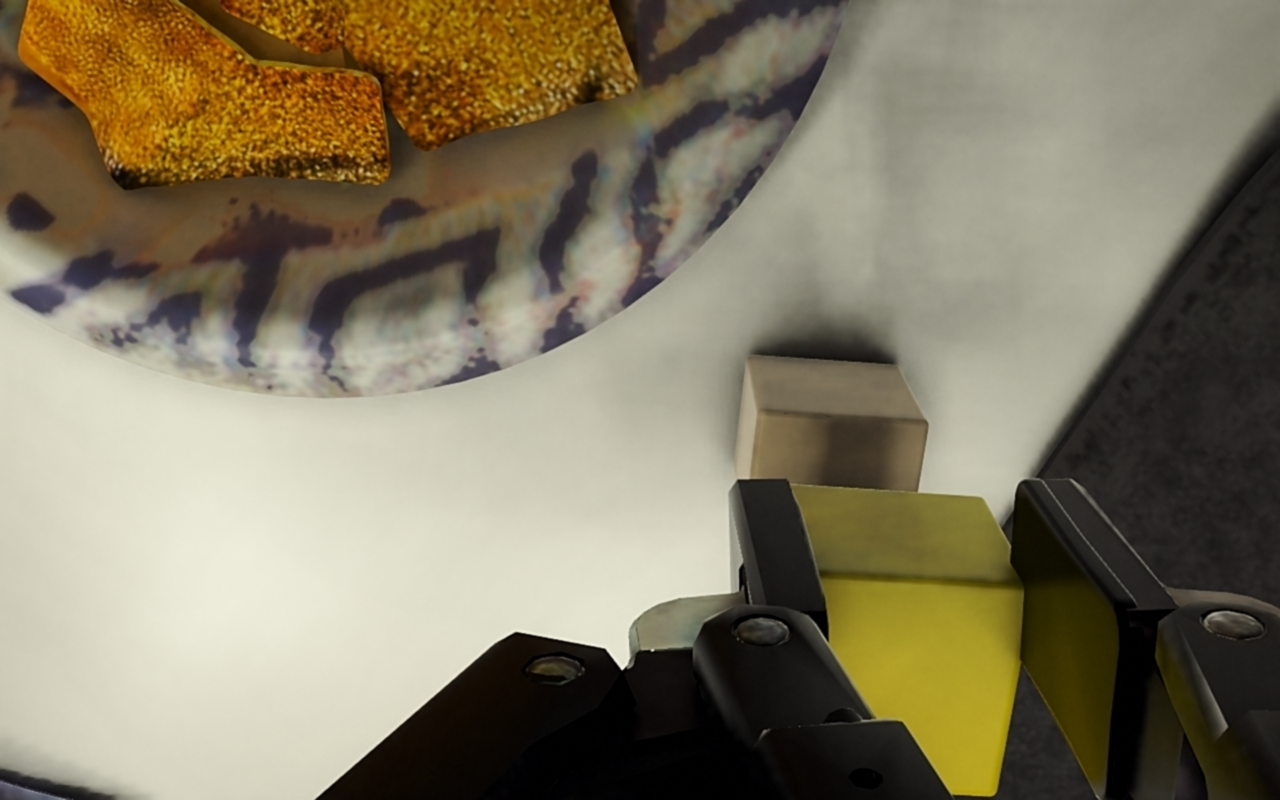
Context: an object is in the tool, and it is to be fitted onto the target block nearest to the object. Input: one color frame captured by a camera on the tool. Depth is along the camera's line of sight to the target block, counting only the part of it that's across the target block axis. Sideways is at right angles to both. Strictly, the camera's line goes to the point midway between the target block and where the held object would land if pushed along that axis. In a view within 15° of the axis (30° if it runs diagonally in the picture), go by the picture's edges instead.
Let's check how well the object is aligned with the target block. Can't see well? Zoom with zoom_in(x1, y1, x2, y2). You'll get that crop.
zoom_in(560, 310, 1040, 790)
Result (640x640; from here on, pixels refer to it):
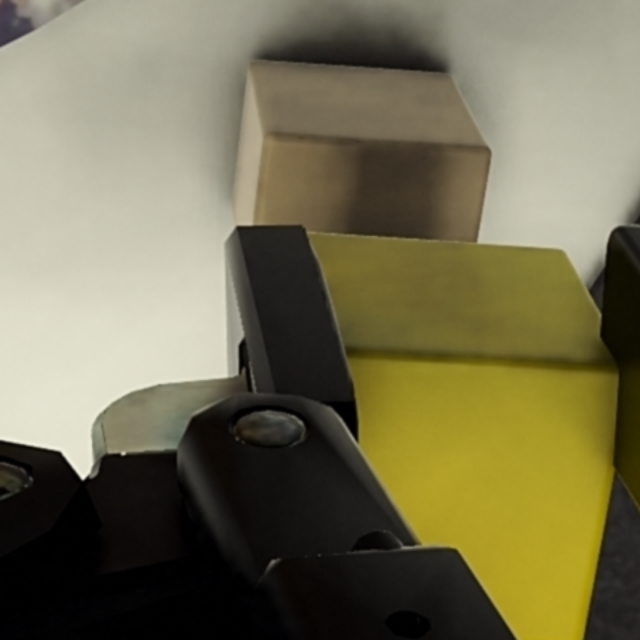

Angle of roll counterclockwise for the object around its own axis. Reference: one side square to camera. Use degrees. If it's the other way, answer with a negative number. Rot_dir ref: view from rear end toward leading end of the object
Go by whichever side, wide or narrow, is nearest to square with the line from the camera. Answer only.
-27

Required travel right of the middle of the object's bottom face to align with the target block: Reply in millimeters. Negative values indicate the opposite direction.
1.9

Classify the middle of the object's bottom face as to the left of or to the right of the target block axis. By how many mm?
Left, 1.9 mm

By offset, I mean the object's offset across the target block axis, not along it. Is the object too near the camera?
No

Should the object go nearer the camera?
Yes

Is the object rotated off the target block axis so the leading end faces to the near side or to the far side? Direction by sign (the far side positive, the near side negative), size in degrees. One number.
1

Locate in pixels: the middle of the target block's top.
(367, 228)

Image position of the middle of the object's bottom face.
(404, 366)

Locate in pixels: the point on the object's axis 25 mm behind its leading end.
(451, 486)

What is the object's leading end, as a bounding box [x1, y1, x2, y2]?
[248, 227, 566, 498]

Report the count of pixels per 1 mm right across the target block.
8.6

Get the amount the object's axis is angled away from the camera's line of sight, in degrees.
28 degrees

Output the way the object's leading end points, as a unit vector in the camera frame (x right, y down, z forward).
[-0.02, -0.31, 0.95]

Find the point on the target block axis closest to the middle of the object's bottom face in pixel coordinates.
(410, 332)

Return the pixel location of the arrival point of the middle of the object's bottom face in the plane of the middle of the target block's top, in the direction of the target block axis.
(362, 259)
